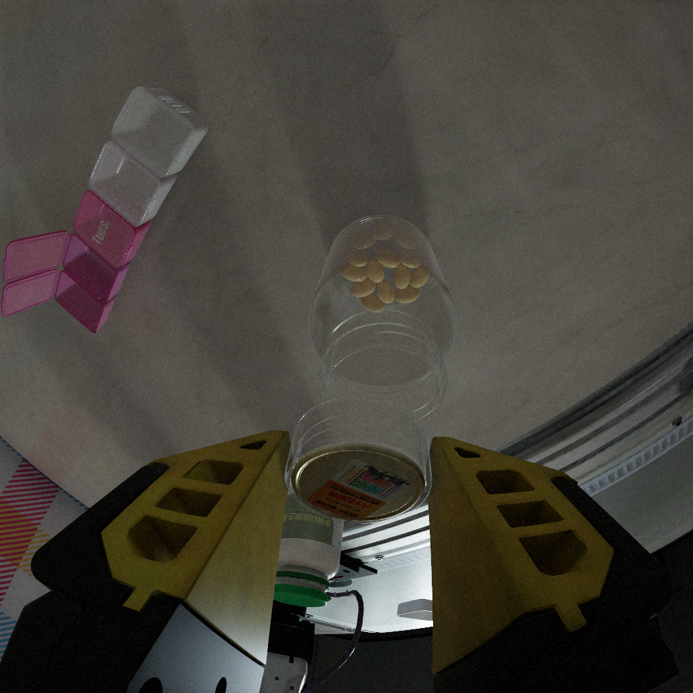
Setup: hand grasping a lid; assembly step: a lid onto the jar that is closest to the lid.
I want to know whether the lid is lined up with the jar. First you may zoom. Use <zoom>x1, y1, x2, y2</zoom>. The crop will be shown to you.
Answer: <zoom>270, 310, 500, 540</zoom>
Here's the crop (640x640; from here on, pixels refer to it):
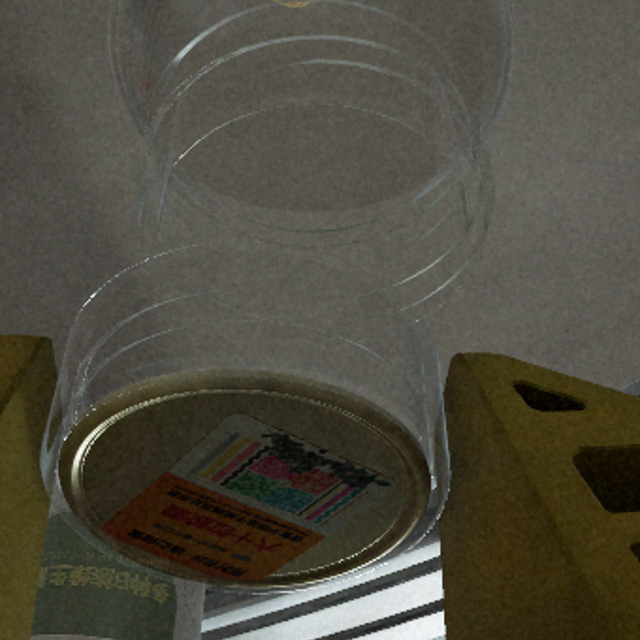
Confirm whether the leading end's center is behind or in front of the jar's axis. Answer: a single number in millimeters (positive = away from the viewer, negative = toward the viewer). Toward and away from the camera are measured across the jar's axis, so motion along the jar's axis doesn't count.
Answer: +18
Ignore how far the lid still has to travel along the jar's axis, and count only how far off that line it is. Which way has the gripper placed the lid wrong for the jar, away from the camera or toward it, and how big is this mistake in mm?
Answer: Away from the camera, 18 mm.
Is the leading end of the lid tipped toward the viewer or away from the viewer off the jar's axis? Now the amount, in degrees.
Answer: Away, 3 degrees
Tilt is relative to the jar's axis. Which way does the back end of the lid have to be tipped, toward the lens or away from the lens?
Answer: Away from the lens
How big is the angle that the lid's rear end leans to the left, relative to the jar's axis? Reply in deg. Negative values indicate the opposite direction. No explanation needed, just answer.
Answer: 0
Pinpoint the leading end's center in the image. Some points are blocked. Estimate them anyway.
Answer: [251, 381]
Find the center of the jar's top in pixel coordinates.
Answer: [313, 234]
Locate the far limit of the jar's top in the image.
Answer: [305, 350]
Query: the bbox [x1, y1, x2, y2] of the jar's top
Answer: [136, 88, 489, 349]
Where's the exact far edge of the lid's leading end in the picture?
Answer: [249, 488]
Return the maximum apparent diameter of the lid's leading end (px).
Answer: 374 px
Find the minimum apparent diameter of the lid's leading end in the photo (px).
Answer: 247 px
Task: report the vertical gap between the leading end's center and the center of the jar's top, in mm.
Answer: 4 mm
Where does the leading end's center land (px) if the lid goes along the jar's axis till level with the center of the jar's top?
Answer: [253, 354]
